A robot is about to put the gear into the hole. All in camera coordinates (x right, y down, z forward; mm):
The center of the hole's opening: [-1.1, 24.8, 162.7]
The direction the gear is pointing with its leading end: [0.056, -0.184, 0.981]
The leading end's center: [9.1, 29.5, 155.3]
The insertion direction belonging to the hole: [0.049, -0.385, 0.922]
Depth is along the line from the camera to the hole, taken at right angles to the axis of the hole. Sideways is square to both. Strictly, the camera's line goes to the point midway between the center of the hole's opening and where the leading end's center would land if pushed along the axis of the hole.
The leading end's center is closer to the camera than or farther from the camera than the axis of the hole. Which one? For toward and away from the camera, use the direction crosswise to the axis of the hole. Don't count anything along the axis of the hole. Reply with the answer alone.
Farther
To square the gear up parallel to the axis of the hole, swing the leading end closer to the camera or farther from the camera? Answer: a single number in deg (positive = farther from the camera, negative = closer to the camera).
-12
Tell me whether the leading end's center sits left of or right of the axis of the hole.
Right
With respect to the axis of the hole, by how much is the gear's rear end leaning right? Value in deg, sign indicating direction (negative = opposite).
-1
